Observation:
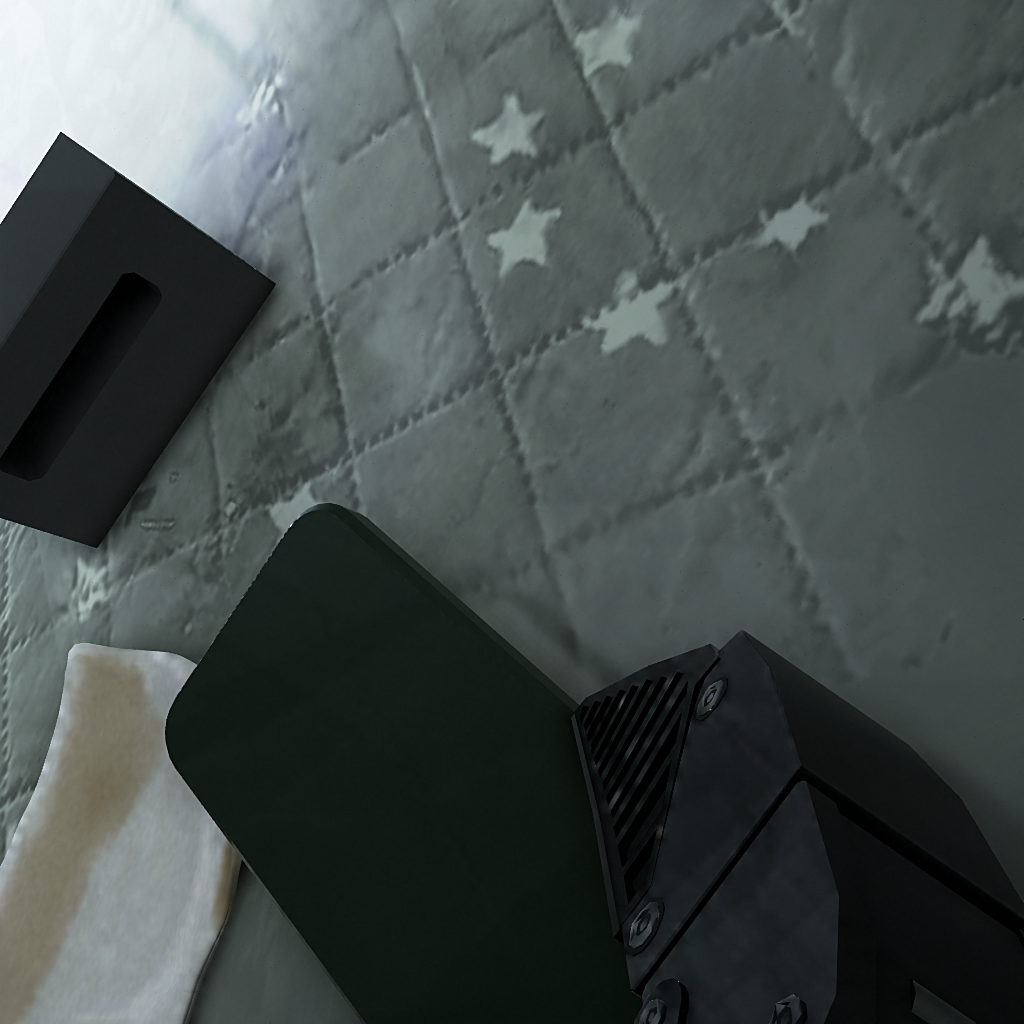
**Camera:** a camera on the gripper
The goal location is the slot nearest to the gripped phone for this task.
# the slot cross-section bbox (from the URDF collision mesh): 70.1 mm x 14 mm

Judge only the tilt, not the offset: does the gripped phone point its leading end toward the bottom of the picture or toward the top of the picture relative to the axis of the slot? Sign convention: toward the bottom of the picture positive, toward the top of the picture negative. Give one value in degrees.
-4
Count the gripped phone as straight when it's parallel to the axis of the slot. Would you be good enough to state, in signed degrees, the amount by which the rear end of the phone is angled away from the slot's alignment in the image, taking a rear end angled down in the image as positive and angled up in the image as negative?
+4°
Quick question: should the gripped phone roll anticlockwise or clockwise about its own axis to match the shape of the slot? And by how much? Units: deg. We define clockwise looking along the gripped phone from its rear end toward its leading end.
2° clockwise
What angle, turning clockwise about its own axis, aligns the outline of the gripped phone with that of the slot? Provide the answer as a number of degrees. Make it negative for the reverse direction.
2
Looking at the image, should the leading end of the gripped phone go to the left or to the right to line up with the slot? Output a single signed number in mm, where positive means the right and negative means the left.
5
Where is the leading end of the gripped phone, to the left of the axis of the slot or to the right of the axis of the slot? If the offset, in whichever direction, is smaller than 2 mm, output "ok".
Left
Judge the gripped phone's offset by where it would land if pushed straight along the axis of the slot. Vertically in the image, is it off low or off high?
Low
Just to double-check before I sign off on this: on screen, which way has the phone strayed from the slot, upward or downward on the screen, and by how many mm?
Downward, 4 mm
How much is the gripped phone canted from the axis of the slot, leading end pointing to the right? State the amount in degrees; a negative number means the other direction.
-4
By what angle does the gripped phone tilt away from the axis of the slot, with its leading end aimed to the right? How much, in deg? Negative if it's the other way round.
-4
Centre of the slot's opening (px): (81, 379)
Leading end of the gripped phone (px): (243, 613)
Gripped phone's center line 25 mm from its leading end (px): (308, 683)
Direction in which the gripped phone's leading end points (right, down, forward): [-0.68, -0.52, 0.51]
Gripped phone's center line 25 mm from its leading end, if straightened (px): (299, 682)
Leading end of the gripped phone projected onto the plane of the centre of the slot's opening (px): (69, 396)
